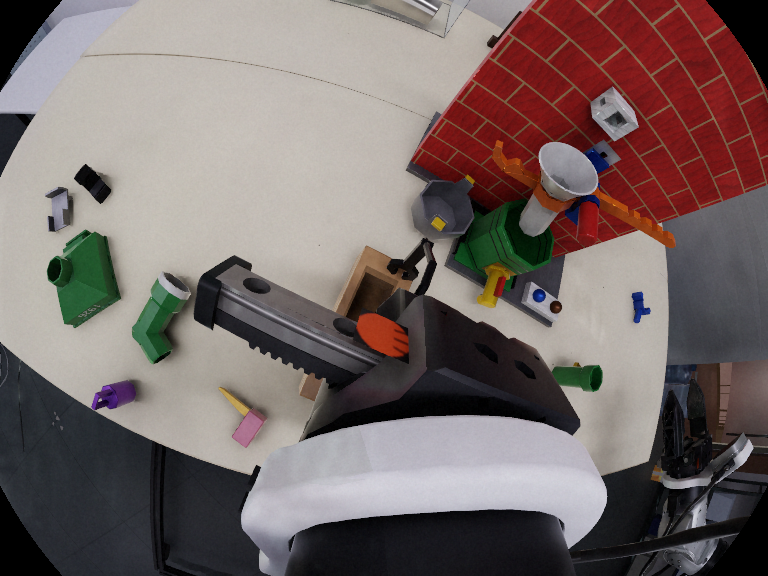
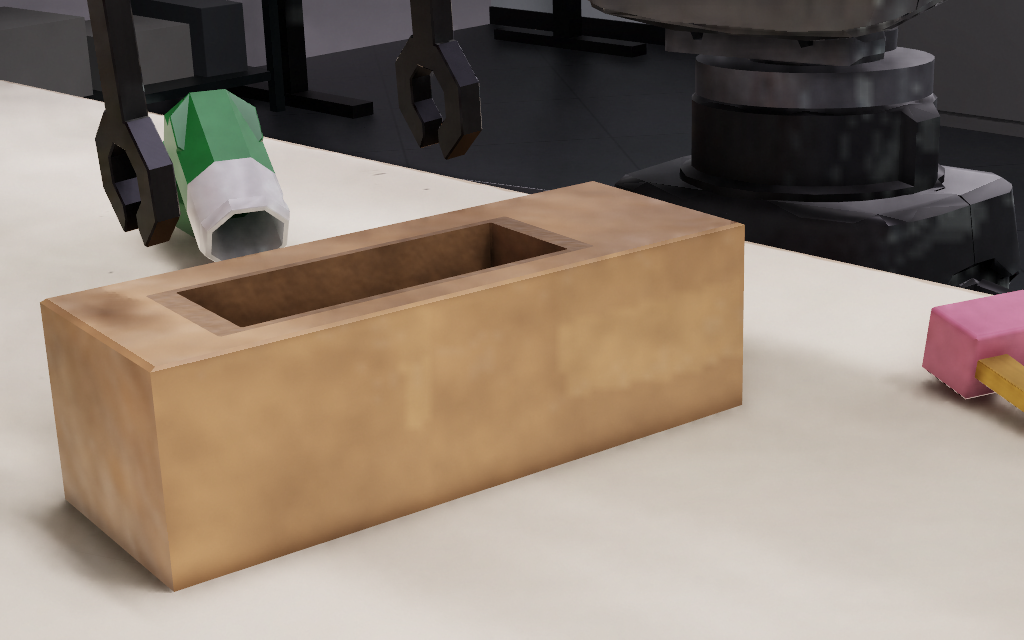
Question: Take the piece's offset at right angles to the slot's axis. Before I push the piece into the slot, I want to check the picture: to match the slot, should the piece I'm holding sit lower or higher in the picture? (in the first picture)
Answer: lower

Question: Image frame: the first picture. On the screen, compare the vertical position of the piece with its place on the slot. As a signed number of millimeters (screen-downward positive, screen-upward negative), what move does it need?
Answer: +5.3 mm

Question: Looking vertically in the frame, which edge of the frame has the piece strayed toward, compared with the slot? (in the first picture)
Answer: The top edge

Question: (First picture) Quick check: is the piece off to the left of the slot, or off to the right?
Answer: It's off to the right.

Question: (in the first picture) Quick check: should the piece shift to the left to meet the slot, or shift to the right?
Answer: It should shift to the left.

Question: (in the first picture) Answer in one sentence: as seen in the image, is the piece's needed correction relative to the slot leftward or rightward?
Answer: Its needed correction is leftward.

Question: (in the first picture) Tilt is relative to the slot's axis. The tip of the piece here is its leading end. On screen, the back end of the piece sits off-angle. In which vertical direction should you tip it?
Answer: Down

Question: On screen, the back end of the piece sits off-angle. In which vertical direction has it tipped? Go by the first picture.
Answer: Up

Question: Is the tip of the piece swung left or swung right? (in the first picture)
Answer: It's swung right.

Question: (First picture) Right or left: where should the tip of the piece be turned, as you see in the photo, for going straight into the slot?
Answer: left
